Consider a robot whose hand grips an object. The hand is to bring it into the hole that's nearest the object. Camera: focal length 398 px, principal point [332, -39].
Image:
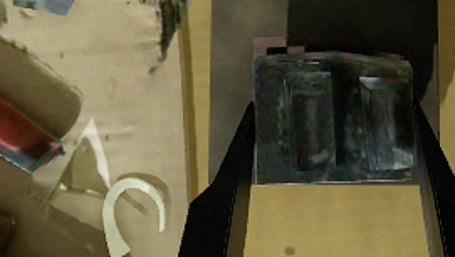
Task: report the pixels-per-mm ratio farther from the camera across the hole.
2.6
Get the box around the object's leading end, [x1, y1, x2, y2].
[258, 50, 407, 168]
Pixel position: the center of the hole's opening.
[334, 100]
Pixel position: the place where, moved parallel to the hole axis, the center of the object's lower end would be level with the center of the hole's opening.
[334, 99]
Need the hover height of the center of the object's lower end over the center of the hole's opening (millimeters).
12.0
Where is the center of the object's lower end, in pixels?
[333, 109]
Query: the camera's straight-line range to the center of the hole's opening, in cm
16.5 cm
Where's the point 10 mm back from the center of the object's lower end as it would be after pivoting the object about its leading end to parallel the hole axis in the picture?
[333, 118]
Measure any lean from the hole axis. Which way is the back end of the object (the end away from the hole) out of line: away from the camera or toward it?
Away from the camera
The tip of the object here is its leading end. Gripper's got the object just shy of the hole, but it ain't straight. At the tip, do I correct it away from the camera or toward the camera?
Away
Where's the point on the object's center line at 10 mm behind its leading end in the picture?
[333, 121]
